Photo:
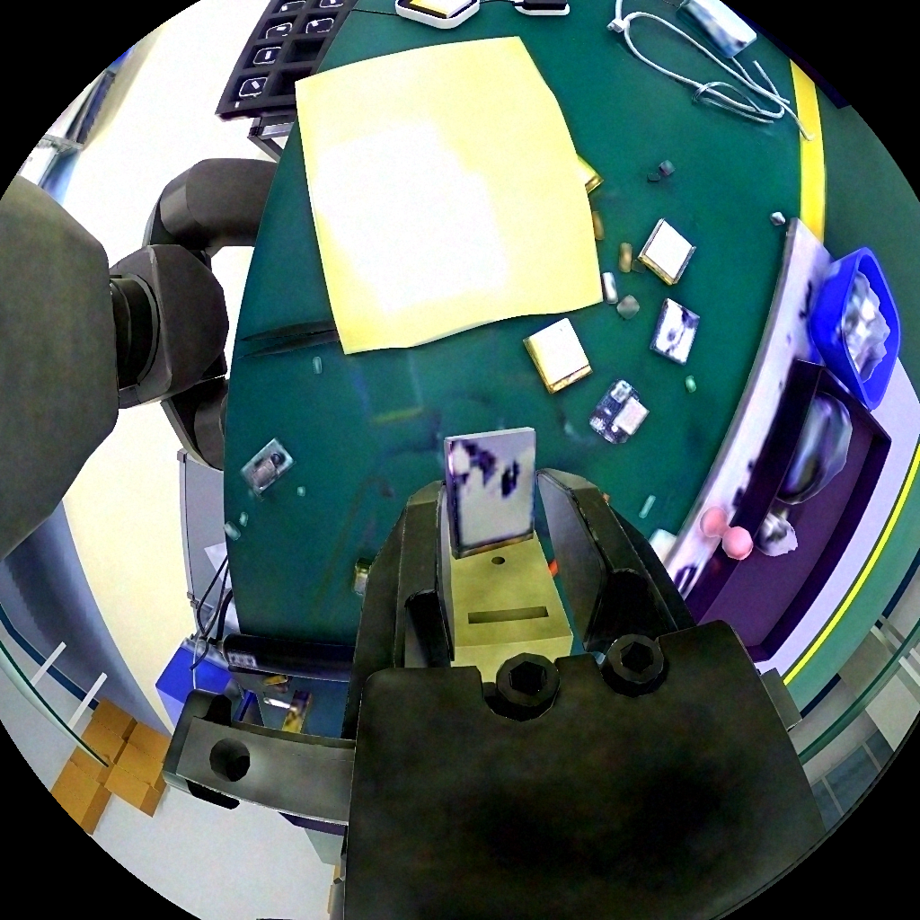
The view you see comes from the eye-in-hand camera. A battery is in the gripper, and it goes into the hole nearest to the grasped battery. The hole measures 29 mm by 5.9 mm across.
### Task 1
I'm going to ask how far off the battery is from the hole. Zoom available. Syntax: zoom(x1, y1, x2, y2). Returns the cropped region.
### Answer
zoom(290, 350, 600, 660)
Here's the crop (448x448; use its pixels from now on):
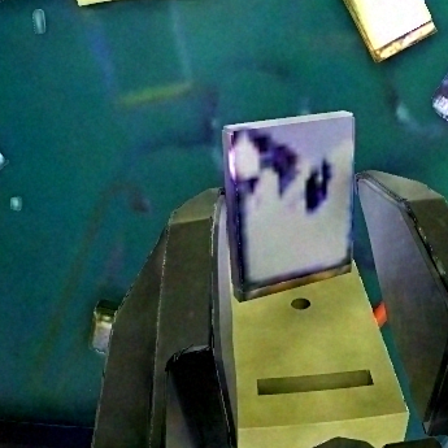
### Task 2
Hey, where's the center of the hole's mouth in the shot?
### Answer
x=315, y=382
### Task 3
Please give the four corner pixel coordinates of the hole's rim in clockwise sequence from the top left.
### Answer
x=256, y=378, x=369, y=369, x=374, y=384, x=257, y=395
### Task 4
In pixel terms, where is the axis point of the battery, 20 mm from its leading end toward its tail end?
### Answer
x=293, y=197
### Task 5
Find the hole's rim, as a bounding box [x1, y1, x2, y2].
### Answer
[256, 369, 374, 395]
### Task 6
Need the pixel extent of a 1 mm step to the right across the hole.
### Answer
4.0
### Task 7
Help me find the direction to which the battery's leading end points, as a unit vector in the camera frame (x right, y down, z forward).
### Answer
[0.05, 0.97, 0.25]
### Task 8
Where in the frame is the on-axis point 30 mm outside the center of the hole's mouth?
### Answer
x=317, y=286
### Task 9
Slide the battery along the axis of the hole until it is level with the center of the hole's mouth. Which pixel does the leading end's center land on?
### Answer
x=295, y=384
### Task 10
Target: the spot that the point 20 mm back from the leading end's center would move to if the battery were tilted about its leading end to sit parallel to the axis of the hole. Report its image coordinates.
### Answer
x=292, y=201
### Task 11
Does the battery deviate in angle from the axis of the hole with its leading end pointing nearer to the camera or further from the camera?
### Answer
Nearer
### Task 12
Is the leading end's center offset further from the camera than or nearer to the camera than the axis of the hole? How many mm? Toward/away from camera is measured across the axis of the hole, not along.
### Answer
0.6 mm nearer
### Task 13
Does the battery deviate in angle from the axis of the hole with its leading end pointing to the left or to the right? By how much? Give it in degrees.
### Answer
0.0 deg
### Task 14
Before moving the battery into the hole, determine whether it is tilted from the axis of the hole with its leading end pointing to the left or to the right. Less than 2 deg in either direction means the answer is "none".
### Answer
none
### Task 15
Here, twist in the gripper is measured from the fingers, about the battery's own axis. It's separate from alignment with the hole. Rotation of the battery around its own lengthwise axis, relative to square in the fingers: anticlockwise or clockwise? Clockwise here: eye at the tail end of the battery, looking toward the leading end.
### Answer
Anticlockwise
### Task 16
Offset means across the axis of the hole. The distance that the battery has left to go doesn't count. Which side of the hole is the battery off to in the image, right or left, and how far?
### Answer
Left, 4.9 mm
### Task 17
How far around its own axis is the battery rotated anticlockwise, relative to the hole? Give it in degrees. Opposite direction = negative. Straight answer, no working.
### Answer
22.6
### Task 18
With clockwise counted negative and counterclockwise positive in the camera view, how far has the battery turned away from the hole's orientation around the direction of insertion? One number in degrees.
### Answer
+22.6°
